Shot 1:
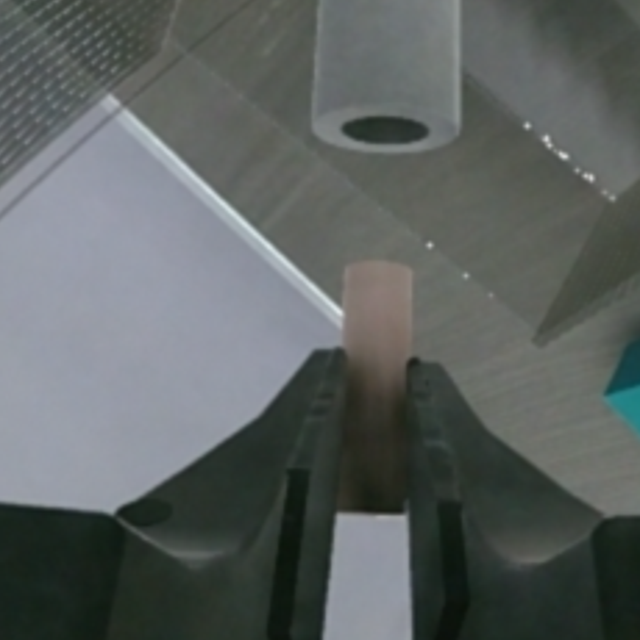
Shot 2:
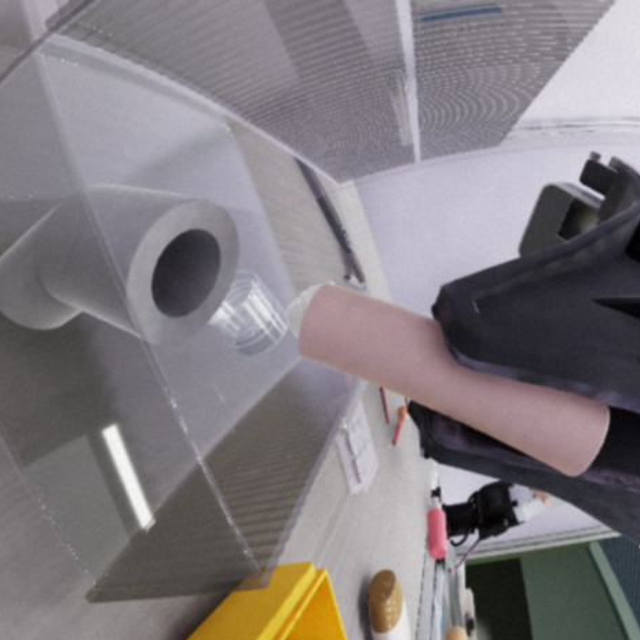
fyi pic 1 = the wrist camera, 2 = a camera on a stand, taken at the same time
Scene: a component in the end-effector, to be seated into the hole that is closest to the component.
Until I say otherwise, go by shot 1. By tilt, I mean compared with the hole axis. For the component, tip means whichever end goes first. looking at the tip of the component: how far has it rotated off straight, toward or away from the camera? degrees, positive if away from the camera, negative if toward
+8°

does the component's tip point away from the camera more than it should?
yes

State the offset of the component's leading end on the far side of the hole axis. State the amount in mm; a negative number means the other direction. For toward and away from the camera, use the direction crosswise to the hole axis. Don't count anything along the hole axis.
0
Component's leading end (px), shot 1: (378, 271)
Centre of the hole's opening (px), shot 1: (385, 131)
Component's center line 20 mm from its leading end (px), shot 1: (374, 379)
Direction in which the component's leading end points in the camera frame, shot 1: [0.03, -0.96, 0.28]
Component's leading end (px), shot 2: (316, 320)
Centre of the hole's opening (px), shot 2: (188, 273)
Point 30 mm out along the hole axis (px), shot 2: (332, 330)
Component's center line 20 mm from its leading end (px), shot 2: (443, 368)
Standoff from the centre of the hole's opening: 27 mm
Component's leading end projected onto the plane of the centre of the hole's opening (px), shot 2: (189, 271)
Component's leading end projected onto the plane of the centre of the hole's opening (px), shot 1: (383, 130)

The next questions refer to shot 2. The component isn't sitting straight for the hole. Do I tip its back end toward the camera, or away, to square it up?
Toward

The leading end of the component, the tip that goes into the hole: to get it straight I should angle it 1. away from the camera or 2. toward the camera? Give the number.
1
